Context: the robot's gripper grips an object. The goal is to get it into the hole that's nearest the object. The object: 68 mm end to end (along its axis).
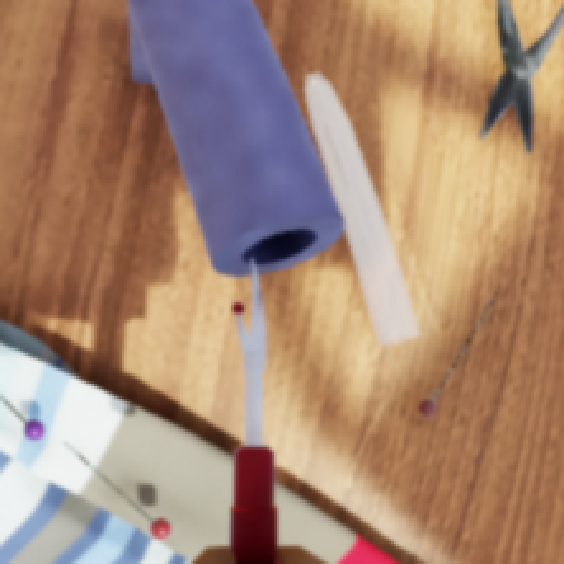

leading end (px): (252, 258)
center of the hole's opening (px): (279, 247)
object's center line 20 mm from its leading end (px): (255, 393)
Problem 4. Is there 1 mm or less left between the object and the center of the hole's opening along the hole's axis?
yes
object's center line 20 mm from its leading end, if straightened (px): (292, 385)
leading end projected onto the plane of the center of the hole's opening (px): (251, 254)
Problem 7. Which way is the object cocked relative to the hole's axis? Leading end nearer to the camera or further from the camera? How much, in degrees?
nearer, 8 degrees
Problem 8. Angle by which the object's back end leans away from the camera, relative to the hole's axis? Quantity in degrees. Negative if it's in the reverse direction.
8
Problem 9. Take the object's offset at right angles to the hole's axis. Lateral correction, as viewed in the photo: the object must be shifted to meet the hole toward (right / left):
Right
